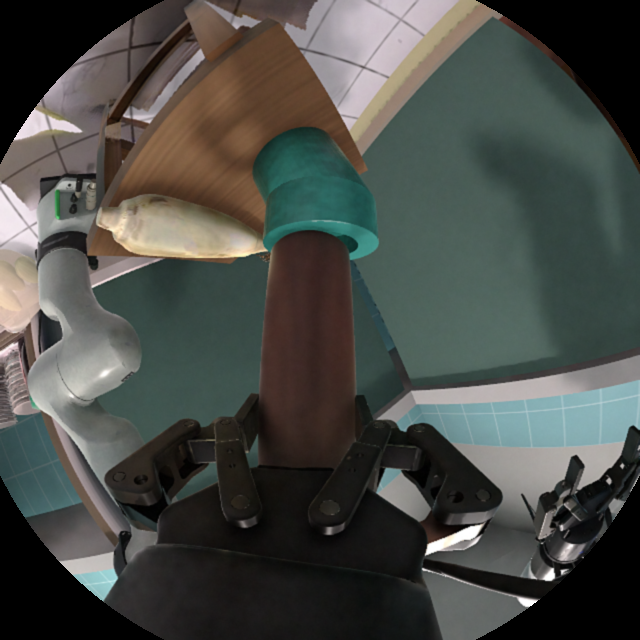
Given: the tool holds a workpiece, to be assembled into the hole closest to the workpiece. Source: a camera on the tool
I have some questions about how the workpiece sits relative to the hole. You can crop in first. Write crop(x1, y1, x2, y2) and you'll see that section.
crop(150, 140, 470, 460)
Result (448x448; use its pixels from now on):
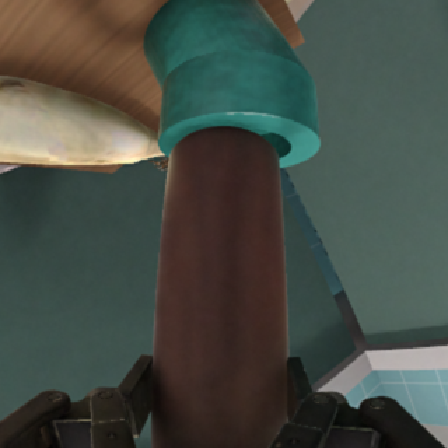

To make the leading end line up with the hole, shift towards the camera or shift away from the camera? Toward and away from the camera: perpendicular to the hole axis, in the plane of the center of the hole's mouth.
away

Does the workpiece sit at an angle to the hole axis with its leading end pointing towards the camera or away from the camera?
away

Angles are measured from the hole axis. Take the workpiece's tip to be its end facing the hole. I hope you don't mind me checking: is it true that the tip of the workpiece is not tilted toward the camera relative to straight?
Yes
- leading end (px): (224, 159)
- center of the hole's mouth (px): (239, 148)
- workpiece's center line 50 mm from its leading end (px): (222, 238)
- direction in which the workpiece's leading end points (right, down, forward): [0.00, -0.94, 0.35]
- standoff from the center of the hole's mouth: 10.3 mm
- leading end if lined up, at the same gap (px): (238, 164)
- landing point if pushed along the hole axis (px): (224, 143)
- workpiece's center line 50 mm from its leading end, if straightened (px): (223, 244)
